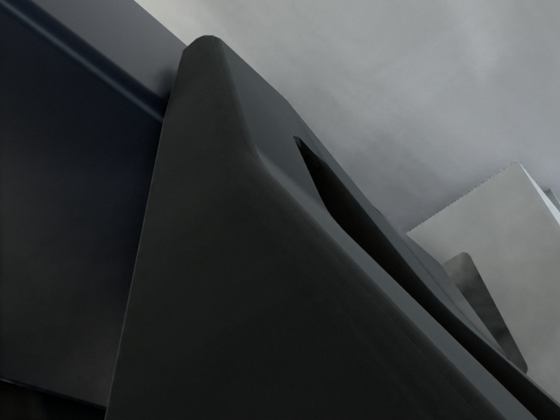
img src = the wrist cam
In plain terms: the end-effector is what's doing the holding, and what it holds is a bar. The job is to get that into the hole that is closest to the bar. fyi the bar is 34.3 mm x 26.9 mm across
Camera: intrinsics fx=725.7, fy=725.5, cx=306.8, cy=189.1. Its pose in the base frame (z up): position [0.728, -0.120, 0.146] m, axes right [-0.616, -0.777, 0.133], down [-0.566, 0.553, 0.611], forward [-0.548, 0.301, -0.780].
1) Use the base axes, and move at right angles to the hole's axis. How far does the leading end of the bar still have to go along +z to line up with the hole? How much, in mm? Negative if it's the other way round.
-3.6
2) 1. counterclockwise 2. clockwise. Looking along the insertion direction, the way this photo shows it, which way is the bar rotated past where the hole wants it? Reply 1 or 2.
1
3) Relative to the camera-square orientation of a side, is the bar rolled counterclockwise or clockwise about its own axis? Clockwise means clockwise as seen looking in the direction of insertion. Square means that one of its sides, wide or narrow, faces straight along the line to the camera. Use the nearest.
Clockwise
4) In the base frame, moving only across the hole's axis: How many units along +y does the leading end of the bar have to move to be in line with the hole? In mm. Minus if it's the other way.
-2.3
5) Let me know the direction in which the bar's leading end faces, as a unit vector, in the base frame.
[-0.98, 0.03, -0.22]
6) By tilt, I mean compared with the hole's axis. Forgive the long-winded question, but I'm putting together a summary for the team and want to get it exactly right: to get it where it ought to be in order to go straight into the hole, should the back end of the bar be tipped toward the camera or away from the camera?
Away
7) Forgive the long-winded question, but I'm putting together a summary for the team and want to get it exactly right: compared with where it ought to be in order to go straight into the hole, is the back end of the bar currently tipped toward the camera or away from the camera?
Toward
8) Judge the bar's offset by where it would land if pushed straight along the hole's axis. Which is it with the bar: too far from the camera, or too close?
Too close to the camera, 1.7 mm.
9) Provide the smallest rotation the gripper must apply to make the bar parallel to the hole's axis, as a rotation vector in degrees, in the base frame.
[0, 1, 2]
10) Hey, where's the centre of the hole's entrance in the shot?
[418, 353]
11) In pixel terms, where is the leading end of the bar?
[403, 369]
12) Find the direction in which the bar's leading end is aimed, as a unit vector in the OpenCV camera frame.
[0.55, 0.43, 0.71]
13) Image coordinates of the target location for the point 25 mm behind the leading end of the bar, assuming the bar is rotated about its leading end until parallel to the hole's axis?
[327, 328]
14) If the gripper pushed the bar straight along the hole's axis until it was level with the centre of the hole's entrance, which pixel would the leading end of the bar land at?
[415, 375]
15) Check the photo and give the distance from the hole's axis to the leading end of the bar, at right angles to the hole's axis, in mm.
4.3
